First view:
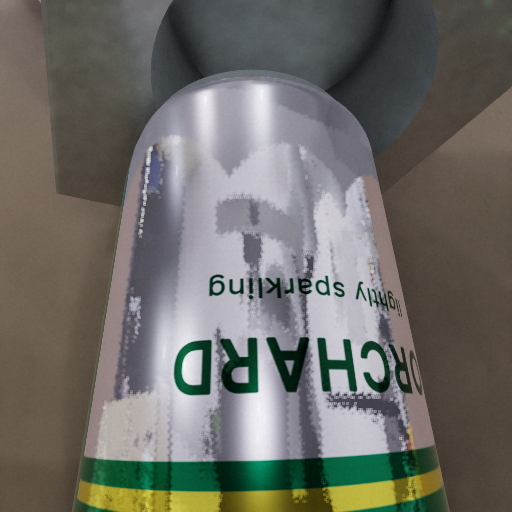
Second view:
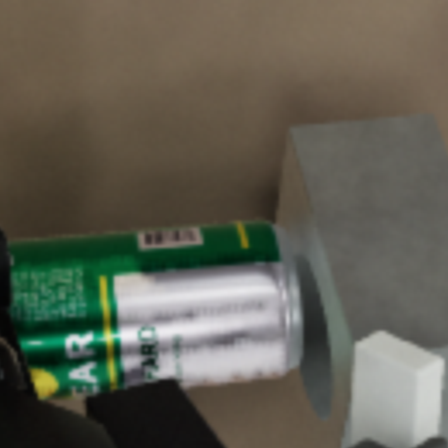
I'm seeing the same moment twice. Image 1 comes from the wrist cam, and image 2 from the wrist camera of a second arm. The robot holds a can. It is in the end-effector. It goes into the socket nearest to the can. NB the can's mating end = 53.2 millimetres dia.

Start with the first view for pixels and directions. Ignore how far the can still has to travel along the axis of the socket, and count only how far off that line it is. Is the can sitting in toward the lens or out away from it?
out
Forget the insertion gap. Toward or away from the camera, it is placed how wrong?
Too far away from the camera
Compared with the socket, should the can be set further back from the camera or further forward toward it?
Further forward
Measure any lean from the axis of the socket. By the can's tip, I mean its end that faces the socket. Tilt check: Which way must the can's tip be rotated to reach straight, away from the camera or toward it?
The tip must be rotated 3° away from the camera.
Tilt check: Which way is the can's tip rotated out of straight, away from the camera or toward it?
The tip is rotated 3° toward the camera.
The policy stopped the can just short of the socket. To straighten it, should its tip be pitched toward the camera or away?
Its tip should be pitched away from the camera.
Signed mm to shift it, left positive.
-9.8 mm
